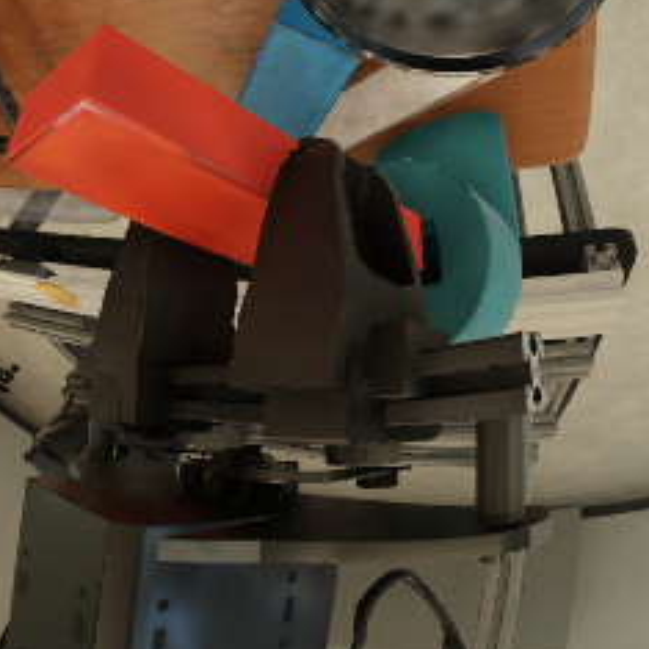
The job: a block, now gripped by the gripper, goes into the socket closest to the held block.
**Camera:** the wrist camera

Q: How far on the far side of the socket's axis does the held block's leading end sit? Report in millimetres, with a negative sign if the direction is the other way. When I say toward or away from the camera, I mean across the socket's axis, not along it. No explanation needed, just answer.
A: -0.1
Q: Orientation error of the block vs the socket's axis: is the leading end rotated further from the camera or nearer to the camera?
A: Nearer
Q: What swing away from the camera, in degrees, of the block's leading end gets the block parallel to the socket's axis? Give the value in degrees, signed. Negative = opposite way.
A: +6
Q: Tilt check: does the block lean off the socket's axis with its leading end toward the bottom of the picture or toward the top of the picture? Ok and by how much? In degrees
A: 1 degree down
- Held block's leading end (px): (373, 256)
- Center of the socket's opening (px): (384, 262)
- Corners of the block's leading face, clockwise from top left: (327, 243), (420, 214), (425, 271), (327, 294)
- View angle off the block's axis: 36 degrees
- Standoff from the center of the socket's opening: 6.8 mm
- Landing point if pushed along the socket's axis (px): (385, 261)
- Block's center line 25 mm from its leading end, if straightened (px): (318, 234)
